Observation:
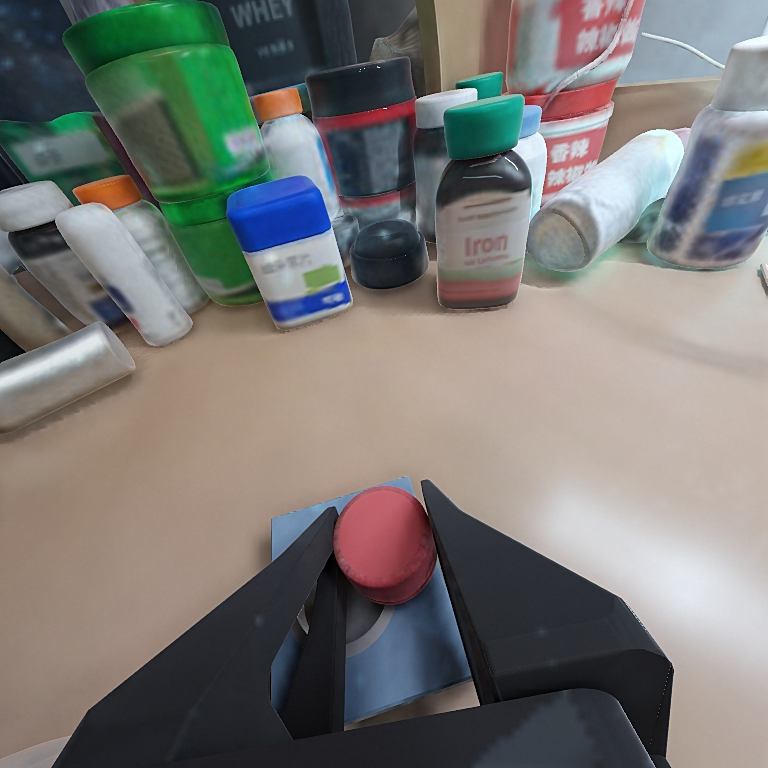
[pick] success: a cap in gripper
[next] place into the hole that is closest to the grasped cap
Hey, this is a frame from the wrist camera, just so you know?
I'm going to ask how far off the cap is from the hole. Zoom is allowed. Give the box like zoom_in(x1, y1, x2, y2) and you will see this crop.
zoom_in(220, 400, 580, 760)
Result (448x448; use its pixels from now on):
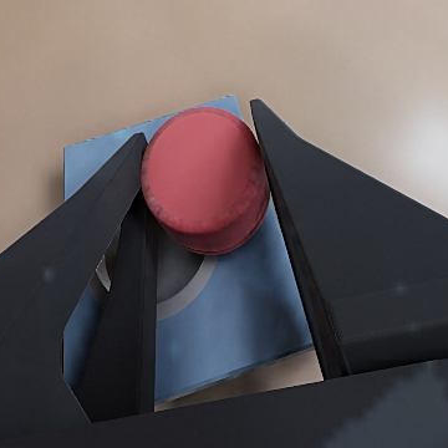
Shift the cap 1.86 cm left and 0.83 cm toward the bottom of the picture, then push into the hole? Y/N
No. Swing the cap's tail end 3° right, pivoting on its leading end. Then make that move, and push it straight in.
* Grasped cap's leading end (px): (212, 187)
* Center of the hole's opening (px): (150, 229)
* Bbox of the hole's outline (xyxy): [91, 167, 209, 305]
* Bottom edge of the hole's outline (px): (144, 305)
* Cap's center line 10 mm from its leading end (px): (205, 173)
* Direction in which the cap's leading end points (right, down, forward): [0.21, 0.70, 0.68]
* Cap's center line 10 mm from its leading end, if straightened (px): (206, 174)
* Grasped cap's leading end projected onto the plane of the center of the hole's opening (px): (215, 193)
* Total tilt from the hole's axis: 3°
